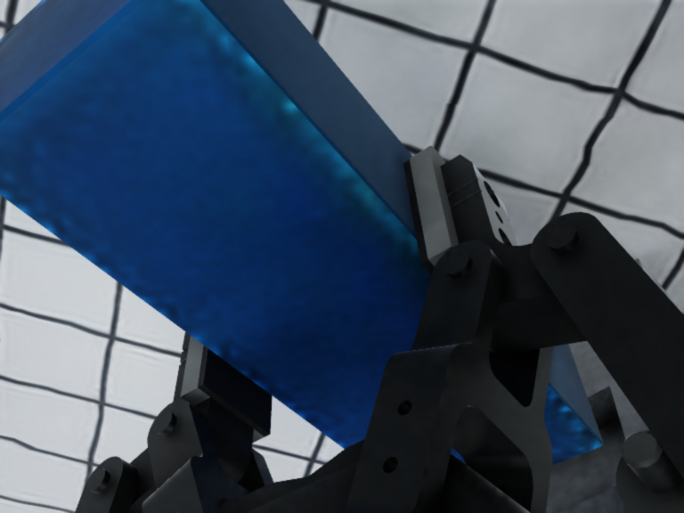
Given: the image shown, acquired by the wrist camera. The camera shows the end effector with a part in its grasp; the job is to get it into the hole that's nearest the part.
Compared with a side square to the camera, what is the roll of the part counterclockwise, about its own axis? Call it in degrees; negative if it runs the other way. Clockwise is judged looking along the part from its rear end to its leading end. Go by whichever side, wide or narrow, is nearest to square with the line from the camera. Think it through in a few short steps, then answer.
Across its leading end, its midline runs from x=422, y=463 to x=586, y=393
Square to the camera, that would run from x=437, y=498 to x=563, y=362
So it's rolled about 29° clockwise
=> -29

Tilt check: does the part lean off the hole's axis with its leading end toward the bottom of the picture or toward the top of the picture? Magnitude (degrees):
0 degrees

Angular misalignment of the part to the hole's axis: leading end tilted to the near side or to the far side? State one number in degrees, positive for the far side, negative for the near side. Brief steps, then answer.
If it were straight, the part would be seen about 53° from end-on
It's seen about 38° from end-on
Its rear end leans 53 - 38 = 15° to the near side, so its leading end points to the far side
=> 15
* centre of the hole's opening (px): x=540, y=468
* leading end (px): x=500, y=430
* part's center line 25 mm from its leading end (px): x=457, y=389
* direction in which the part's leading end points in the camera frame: [0.59, 0.57, 0.57]

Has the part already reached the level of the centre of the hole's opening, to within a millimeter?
no
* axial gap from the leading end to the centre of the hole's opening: 20.0 mm
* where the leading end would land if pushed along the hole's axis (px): x=541, y=468
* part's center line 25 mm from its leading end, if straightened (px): x=446, y=378
